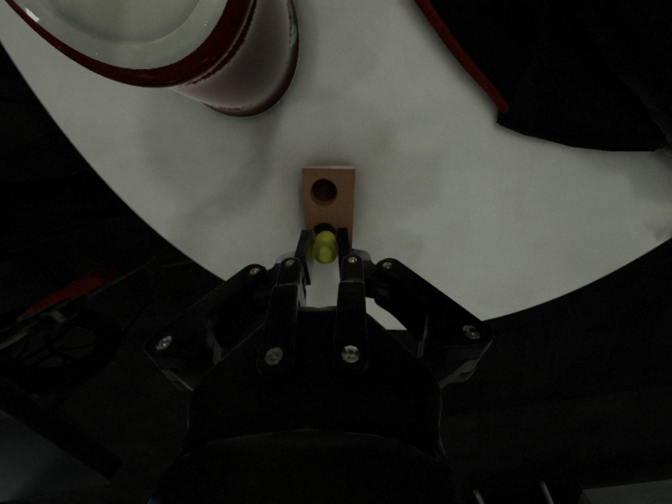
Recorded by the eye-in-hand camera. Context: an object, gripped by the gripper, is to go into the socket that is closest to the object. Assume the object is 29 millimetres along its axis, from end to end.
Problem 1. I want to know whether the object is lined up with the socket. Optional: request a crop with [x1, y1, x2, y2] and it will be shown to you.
[280, 190, 380, 290]
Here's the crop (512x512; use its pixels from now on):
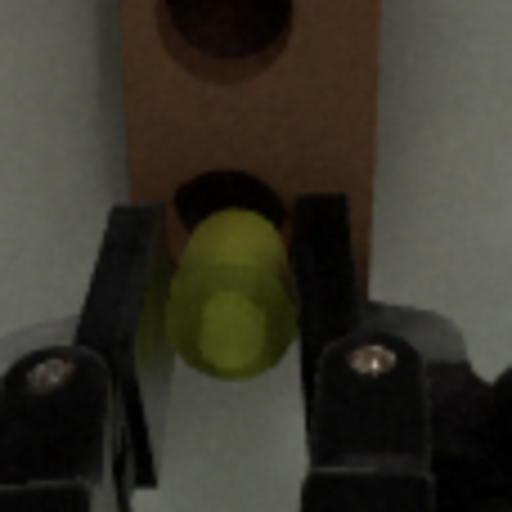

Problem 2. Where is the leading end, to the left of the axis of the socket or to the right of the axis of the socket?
right

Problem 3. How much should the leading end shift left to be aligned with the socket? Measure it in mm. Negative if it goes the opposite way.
2.0

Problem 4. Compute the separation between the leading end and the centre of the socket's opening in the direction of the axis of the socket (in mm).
2.5 mm

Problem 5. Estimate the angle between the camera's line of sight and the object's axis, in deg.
23°

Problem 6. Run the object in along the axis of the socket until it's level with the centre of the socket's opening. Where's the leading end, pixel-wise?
(237, 249)

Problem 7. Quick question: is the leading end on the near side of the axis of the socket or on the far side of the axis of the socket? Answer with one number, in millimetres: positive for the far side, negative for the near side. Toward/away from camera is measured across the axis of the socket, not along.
2.8

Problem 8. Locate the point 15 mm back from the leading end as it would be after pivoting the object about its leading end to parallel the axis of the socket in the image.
(232, 294)

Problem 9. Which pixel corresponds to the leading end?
(236, 255)

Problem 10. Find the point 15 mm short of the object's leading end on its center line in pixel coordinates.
(233, 296)

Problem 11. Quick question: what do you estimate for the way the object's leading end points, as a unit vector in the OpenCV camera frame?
[-0.01, -0.44, 0.90]

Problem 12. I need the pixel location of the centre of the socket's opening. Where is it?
(227, 231)
